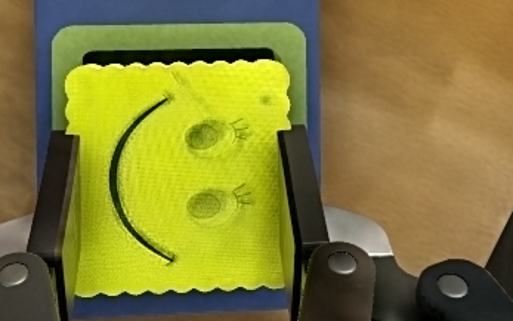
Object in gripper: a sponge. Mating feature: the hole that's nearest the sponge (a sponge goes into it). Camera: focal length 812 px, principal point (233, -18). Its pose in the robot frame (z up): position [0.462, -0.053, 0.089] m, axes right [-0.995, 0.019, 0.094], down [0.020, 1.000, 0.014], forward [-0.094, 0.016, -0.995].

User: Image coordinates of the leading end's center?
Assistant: (180, 162)
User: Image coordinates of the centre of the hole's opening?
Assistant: (181, 151)
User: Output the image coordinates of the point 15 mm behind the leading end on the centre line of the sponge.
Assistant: (180, 172)
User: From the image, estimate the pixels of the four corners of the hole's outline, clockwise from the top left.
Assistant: (77, 51), (281, 47), (283, 248), (79, 257)
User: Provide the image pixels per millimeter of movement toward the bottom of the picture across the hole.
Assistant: 4.0
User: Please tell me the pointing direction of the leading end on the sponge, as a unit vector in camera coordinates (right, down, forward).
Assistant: [-0.06, 0.07, 1.00]
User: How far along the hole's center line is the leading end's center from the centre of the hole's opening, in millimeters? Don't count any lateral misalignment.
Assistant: Unclear from nearly end-on: about 0 to 16 mm. A side view would settle it.
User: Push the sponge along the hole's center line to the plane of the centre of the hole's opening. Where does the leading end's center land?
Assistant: (180, 159)
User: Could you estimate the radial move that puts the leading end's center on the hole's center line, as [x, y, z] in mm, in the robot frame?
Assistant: [-0.4, -2.2, 0.0]
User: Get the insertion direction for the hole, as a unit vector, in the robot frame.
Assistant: [0.00, 0.00, -1.00]
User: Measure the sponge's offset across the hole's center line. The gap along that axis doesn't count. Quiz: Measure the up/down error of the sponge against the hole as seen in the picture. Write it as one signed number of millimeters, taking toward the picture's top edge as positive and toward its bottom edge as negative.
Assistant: -2 mm
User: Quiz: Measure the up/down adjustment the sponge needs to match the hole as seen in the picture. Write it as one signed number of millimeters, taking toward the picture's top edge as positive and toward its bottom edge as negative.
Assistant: +2 mm
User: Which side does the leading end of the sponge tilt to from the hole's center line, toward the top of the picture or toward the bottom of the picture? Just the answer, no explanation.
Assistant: down
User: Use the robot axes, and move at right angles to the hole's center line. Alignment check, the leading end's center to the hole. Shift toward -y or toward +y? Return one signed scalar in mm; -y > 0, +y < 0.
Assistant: 2
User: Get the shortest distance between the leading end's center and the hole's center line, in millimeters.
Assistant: 2 mm
